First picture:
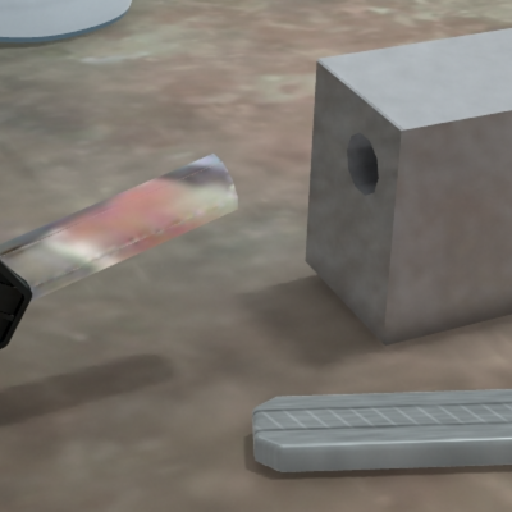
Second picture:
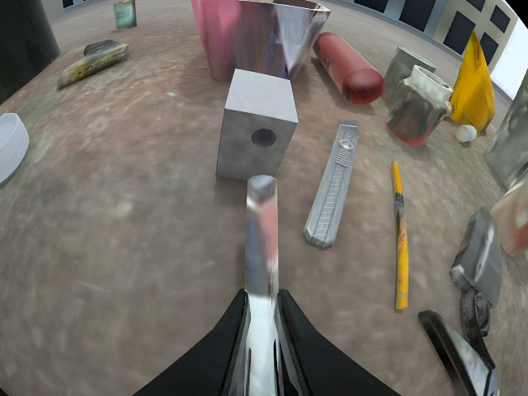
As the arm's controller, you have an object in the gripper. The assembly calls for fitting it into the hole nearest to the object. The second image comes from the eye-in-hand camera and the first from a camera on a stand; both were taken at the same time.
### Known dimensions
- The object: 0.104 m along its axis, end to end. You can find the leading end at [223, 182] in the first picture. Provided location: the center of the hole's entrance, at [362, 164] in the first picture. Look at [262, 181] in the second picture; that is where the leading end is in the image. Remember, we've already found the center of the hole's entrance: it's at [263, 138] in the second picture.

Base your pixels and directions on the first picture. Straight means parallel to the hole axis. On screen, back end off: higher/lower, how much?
Lower, 12°

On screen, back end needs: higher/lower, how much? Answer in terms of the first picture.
Higher, 12°

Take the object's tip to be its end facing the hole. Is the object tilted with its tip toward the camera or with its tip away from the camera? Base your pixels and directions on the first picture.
It's tilted 4° with its tip toward the camera.

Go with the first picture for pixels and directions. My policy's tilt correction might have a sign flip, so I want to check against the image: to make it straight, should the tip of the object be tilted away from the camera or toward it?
The tip should be tilted away from the camera.

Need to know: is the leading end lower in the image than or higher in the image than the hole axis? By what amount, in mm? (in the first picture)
higher, 2 mm

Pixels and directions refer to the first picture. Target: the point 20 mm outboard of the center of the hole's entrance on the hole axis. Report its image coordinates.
[284, 179]

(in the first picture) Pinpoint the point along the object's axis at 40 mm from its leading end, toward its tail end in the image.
[57, 254]

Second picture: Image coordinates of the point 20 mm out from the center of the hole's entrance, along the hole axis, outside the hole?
[263, 162]

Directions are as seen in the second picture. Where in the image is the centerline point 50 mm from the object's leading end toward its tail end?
[261, 290]

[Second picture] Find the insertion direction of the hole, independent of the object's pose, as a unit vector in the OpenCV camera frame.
[0.00, -0.81, 0.59]

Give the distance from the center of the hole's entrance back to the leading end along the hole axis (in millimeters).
35 mm

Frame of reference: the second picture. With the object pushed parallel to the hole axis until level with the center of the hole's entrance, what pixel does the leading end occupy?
[262, 136]

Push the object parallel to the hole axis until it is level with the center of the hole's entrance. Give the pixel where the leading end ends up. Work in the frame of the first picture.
[360, 156]

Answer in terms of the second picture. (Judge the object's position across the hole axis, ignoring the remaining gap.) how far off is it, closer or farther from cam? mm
closer, 2 mm

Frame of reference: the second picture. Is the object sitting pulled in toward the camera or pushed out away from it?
Pulled in toward the camera, 2 mm.
